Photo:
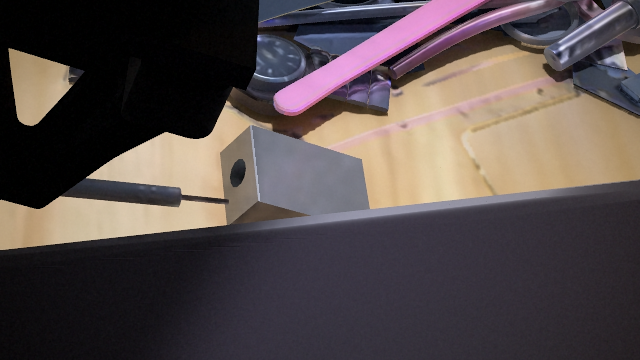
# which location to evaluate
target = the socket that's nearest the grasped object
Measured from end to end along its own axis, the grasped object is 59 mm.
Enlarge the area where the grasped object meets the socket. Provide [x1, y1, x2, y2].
[110, 110, 270, 270]
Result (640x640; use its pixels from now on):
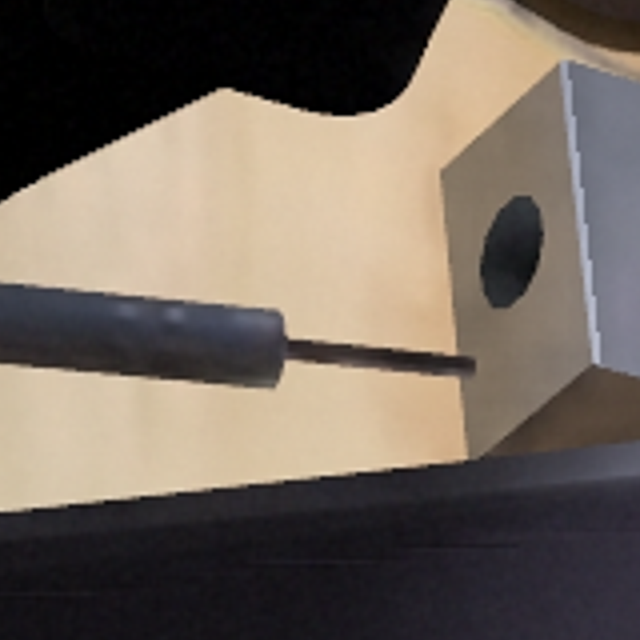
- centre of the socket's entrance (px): (511,252)
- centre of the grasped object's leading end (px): (472,368)
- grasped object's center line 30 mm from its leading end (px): (54,327)
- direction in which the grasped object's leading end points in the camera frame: [0.92, 0.10, 0.38]
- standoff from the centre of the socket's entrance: 1.4 mm
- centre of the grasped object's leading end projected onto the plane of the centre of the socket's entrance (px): (489,372)
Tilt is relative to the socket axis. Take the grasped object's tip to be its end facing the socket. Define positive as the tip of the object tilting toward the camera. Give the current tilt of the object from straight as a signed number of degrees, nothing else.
12
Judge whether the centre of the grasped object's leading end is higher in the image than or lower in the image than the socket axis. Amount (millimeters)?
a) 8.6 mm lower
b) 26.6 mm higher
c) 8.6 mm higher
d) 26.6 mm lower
a
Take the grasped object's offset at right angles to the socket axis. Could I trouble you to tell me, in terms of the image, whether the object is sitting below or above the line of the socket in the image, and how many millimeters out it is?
Below, 8.6 mm
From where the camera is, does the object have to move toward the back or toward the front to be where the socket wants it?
back
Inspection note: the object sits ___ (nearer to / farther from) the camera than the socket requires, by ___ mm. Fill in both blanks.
Nearer to, 1.5 mm
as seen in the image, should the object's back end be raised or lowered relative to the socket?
it should be raised.
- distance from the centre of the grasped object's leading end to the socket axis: 8.7 mm
